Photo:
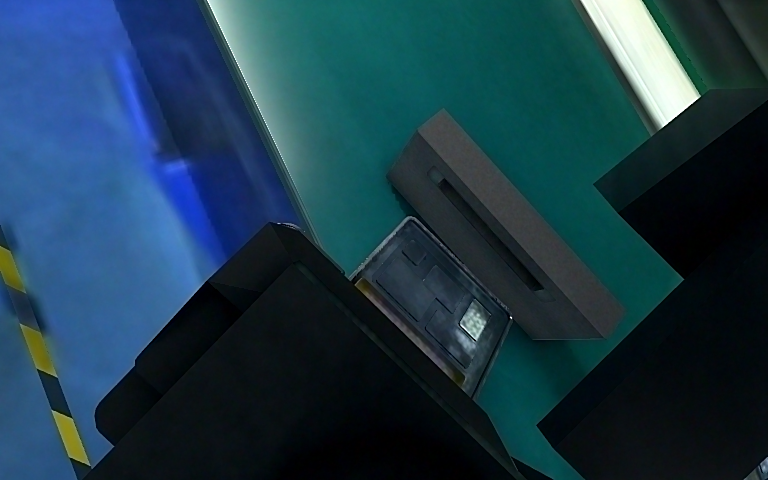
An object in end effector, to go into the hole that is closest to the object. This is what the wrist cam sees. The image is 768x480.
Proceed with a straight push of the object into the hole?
Not yet. Swing the object's rear end 7.0° left and 19.0° away from the camera, pivoting on its leading end. Then push it straight in.
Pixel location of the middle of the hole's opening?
(489, 235)
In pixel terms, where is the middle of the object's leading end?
(460, 266)
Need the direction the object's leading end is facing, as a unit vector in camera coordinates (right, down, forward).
[0.53, -0.55, 0.64]
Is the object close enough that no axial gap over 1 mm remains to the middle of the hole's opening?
no
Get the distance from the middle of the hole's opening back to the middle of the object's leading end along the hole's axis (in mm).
27 mm
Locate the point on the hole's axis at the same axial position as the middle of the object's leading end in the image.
(459, 266)
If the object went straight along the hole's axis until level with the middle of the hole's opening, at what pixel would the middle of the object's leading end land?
(489, 236)
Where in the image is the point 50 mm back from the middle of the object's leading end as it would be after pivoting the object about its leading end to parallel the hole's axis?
(397, 331)
